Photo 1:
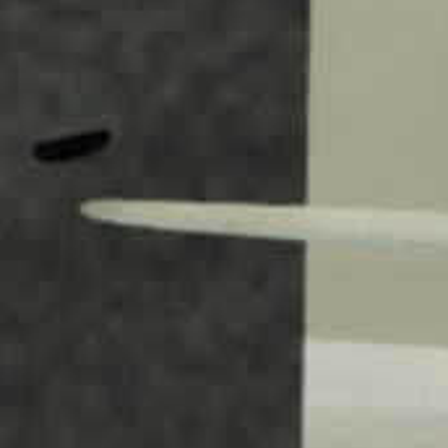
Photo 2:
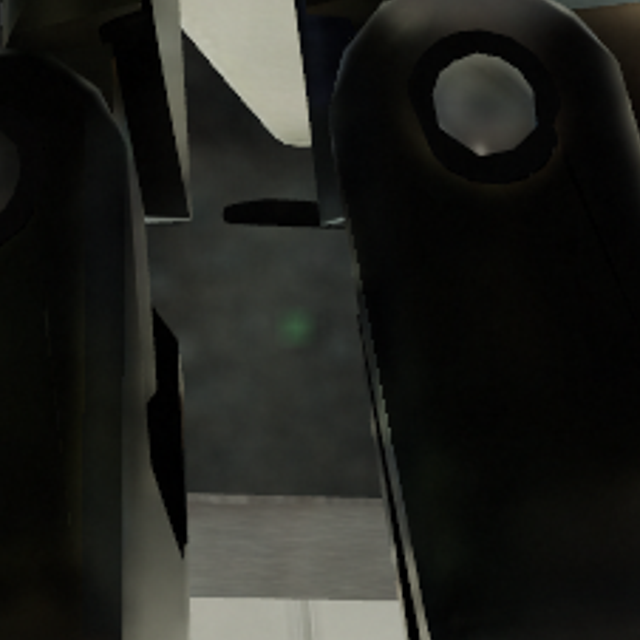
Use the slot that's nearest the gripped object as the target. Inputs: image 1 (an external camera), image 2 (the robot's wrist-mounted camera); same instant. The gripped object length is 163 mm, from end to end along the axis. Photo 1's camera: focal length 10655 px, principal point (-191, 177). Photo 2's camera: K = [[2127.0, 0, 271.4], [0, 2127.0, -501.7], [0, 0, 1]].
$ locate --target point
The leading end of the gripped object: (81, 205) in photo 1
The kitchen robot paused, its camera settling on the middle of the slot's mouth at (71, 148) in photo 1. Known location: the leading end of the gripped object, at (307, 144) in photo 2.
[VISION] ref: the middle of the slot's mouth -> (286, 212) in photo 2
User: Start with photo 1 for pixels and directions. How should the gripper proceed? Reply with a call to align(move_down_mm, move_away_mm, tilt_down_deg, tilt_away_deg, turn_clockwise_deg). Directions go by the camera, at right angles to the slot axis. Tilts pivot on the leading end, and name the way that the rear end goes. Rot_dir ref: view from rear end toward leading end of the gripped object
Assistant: align(-5.4, 0.1, 4, -10, 0)
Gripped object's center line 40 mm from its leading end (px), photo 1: (437, 250)
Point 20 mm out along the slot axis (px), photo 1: (224, 179)
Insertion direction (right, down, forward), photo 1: [-0.72, -0.15, 0.67]
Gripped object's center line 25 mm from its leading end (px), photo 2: (285, 18)
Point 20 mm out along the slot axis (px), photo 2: (315, 116)
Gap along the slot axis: 0.29 cm
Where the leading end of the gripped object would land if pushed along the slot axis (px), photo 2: (303, 157)
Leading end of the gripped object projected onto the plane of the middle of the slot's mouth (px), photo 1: (60, 201)
